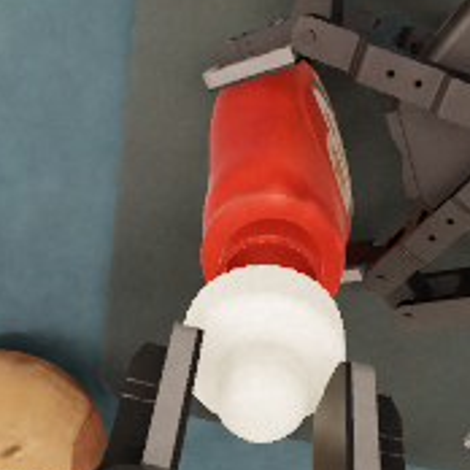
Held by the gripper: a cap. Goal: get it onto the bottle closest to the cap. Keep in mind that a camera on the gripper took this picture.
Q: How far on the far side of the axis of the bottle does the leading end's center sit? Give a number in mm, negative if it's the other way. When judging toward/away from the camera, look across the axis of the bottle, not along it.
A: 0.0
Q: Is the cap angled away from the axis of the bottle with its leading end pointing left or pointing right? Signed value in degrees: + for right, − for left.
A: -3
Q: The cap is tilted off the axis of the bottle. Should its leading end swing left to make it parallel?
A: no
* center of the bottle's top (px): (268, 285)
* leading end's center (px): (262, 334)
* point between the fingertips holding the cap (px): (261, 390)
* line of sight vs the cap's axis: 33 degrees
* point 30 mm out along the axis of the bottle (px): (261, 341)
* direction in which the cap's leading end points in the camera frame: [0.09, -0.57, 0.81]
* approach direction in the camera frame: [0.14, -0.54, 0.83]
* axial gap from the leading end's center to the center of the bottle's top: 26.6 mm
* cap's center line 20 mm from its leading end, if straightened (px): (257, 381)
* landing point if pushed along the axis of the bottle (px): (268, 285)
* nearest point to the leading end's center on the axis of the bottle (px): (262, 334)
